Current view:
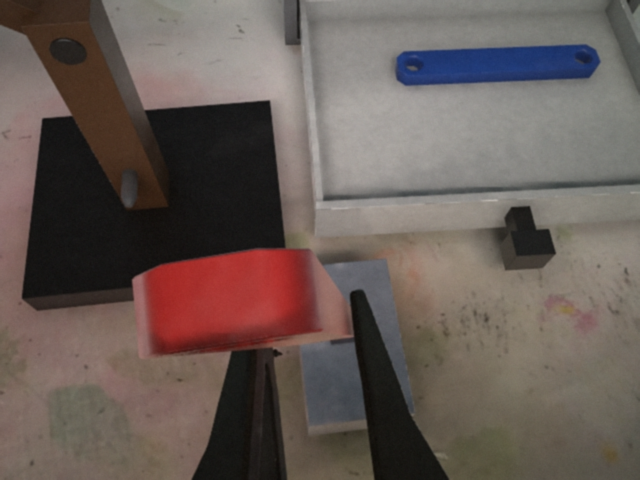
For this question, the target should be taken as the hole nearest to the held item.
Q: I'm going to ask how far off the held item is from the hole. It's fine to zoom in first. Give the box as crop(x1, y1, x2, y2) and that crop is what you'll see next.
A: crop(170, 190, 430, 450)
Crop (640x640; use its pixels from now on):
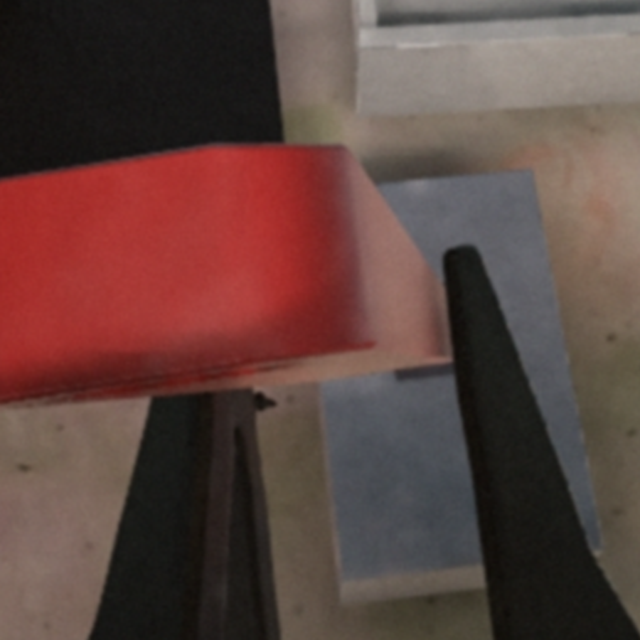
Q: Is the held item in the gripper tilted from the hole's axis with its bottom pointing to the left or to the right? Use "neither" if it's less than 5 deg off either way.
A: neither
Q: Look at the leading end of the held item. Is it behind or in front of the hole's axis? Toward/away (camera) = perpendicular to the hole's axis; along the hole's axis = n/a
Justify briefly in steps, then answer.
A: Bottom at (393, 339), hole at (447, 349)
Gap along the axis ≈ 46.8 mm
Pushed straight in, it lands at (382, 418)
Its miss has a component of 81.0 px toward the viewer
Scale that way ≈ 5.32 px/mm
Offset = 81.0 / 5.32 = 15.2 mm
So: in front
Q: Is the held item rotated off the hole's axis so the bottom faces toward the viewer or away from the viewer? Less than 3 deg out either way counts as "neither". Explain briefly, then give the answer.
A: Bottom at (393, 339)
50 mm back along its center line: (361, 332)
If it were straight, that would be at (410, 212)
The difference has a component of 120.1 px toward the viewer
At about 8.04 px/mm, that's 120.1 / 8.04 = 14.9 mm
Its upper end leans asin(14.9 / 50) = 17° that way, so its bottom points away from the viewer
So: away
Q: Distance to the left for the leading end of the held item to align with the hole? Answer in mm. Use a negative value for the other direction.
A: -9.2
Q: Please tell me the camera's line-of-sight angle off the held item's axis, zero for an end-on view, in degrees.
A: 4 deg
